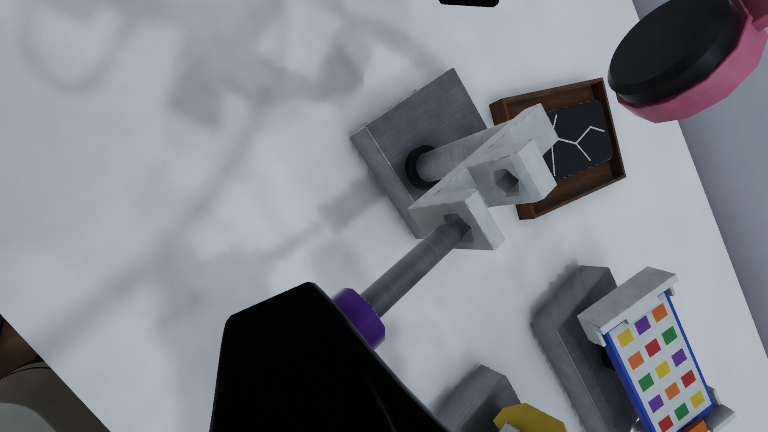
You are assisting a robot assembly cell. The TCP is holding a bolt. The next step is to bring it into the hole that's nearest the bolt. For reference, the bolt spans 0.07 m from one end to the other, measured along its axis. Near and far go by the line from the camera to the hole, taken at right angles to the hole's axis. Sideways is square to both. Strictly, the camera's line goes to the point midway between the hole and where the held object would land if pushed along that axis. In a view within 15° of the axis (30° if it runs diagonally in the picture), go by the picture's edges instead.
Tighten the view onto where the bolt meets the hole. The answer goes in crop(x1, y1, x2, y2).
crop(350, 190, 480, 320)
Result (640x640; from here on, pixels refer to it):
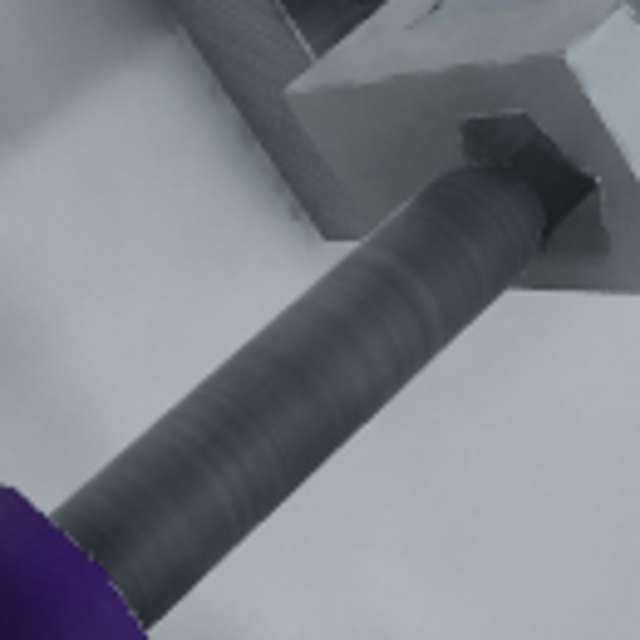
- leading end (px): [508, 198]
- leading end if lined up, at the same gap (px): [512, 201]
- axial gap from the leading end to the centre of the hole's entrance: 1.9 mm
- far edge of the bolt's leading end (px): [486, 219]
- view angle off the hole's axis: 59 deg
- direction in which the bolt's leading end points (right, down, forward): [0.70, -0.53, 0.48]
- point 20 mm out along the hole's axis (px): [316, 388]
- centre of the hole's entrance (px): [531, 183]
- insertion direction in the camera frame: [0.71, -0.59, 0.39]
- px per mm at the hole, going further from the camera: 8.2
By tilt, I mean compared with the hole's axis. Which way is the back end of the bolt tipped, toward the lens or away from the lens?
Toward the lens
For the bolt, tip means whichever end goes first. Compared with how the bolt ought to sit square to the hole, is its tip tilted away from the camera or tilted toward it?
Away from the camera
